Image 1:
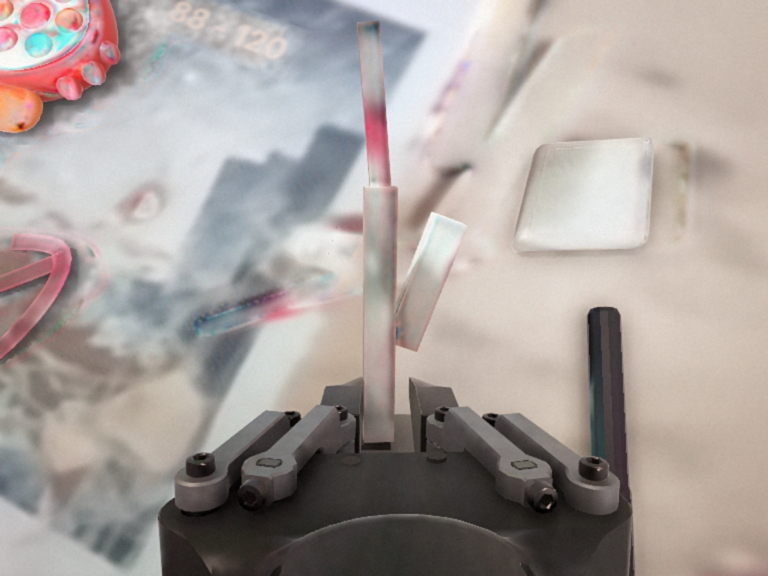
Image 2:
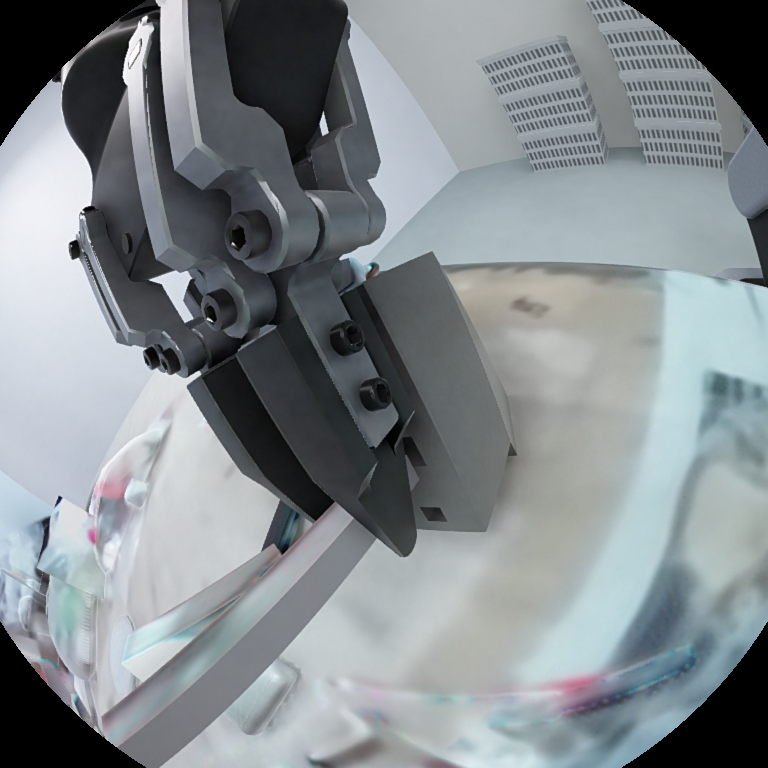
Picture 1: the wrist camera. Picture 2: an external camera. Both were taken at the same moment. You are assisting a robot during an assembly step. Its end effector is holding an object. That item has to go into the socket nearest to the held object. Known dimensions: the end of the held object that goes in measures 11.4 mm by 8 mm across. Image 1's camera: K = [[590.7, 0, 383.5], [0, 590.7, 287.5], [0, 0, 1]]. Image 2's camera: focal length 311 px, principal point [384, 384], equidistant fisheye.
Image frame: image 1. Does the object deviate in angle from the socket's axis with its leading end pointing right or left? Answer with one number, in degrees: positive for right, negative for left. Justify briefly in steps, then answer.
Leading end at [378, 437]
50 mm back along its center line: [376, 308]
If it were straight, that would be at [379, 304]
The difference has a component of 3.3 px left
At about 2.8 px/mm, that's 3.3 / 2.8 = 1.2 mm
Its rear end leans asin(1.2 / 50) = 1° that way, so its leading end points right
=> 1

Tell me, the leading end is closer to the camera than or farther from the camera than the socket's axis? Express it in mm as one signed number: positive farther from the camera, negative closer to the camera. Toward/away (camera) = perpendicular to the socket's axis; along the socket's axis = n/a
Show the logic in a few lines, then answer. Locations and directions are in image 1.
Image 1: leading end at [378, 437], socket at [372, 445]
Image 2: leading end at [396, 469], socket at [398, 453]
Let g be the gap along the axis, d the offset away from image 1's camera, and s the offset to the right in image 1
s ≈ 2.0 mm
In image 1 it looks 2.8 mm out along the axis: 0.93 g + 0.37 d = 2.8
In image 2 it looks 2.0 mm across the axis (right is positive): 0.76 d - 0.65 s = 2.0
Solving: g = 1.3 mm, d = 4.3 mm
=> 4.3

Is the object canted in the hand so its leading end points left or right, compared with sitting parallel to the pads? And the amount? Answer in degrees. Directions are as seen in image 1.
1 degree right

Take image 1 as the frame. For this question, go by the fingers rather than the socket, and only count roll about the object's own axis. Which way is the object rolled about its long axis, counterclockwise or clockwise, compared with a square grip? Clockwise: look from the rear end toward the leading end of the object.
Counterclockwise

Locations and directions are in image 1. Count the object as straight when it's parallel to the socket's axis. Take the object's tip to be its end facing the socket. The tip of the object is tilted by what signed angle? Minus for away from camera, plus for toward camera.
-7°

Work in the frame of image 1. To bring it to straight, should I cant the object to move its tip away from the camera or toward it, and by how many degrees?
Tip toward the camera, 7°

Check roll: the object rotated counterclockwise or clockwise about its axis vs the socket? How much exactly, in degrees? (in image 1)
4 degrees counterclockwise

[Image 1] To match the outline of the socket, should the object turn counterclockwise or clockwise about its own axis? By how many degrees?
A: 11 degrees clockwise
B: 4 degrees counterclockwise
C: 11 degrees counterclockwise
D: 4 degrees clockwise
D

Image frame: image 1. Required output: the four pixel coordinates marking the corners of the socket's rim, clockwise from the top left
[354, 439], [390, 439], [391, 450], [354, 450]

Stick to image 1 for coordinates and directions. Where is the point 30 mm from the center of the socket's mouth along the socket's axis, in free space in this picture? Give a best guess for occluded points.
[373, 364]

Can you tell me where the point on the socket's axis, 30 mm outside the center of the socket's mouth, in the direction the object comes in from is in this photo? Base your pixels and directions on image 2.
[336, 545]

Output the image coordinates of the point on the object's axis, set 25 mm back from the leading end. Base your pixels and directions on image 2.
[344, 534]

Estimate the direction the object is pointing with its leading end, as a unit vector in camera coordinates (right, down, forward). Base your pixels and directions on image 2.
[0.48, -0.39, 0.79]

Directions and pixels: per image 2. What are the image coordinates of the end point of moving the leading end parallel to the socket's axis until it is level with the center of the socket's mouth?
[398, 465]

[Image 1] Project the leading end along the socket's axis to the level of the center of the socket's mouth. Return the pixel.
[378, 440]
